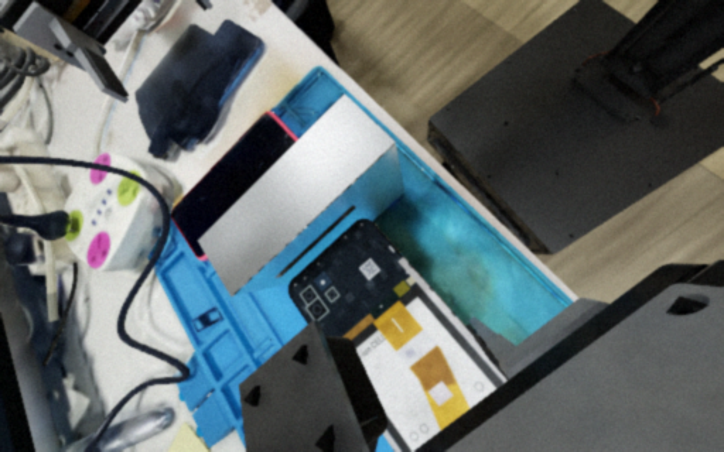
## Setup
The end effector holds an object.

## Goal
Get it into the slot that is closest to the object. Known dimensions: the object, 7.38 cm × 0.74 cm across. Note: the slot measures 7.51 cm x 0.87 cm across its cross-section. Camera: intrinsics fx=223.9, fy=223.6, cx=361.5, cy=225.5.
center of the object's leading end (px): (324, 251)
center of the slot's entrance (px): (315, 242)
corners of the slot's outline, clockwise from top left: (273, 278), (353, 204), (356, 207), (281, 277)
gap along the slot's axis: 10.5 mm
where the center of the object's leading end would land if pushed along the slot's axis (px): (315, 239)
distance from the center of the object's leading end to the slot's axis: 5.2 mm
